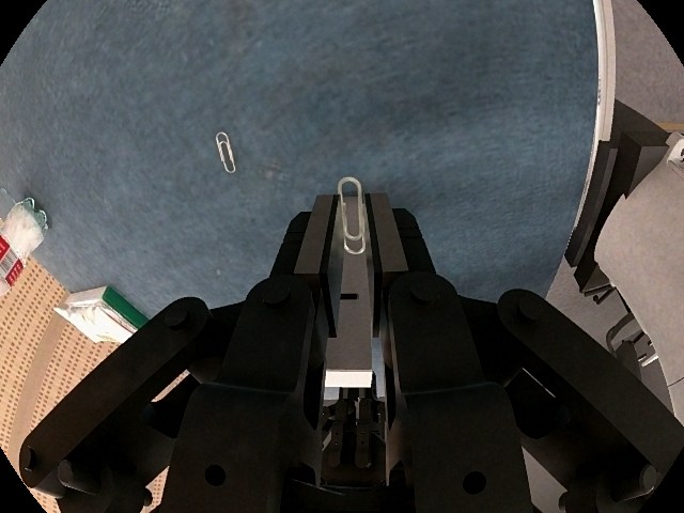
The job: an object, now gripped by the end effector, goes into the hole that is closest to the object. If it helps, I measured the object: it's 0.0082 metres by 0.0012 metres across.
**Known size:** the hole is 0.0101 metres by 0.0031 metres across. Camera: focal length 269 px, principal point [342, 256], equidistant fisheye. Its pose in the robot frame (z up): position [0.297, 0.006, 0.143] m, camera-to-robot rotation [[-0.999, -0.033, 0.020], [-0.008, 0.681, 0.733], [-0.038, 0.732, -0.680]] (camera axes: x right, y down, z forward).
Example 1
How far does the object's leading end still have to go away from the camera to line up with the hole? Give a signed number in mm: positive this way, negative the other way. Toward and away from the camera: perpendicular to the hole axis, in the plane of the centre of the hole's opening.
2.0

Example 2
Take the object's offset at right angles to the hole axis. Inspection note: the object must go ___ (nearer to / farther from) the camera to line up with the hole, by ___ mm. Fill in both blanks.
Farther from, 2.0 mm

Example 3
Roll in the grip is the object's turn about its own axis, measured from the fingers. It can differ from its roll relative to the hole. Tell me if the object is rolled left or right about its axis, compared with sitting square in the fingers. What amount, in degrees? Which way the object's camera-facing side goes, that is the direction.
10.7° left

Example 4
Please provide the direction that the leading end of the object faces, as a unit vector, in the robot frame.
[-0.08, 0.99, 0.14]

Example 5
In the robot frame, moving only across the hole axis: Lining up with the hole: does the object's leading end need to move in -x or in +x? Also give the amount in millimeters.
4.8 mm +x

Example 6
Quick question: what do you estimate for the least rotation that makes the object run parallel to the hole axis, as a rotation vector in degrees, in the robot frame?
[-8, -1, -1]

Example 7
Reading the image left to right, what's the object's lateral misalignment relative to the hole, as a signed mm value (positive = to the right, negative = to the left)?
+4.7 mm

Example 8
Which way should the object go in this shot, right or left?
It should go left.

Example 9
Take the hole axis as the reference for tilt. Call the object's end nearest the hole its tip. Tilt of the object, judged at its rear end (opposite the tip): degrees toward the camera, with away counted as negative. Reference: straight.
-8.1°

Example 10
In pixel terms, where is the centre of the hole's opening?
[345, 296]

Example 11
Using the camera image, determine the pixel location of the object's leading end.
[354, 253]

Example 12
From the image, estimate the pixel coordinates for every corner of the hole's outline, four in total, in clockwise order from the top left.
[334, 293], [357, 293], [357, 299], [333, 299]

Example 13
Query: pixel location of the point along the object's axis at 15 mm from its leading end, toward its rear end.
[352, 216]

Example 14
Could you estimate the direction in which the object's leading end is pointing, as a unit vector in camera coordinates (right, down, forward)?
[0.07, 0.78, 0.63]

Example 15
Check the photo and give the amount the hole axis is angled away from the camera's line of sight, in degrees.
34.6

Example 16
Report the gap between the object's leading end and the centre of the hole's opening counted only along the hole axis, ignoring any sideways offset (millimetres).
28.9

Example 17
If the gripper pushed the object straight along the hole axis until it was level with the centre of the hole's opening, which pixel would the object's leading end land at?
[356, 299]
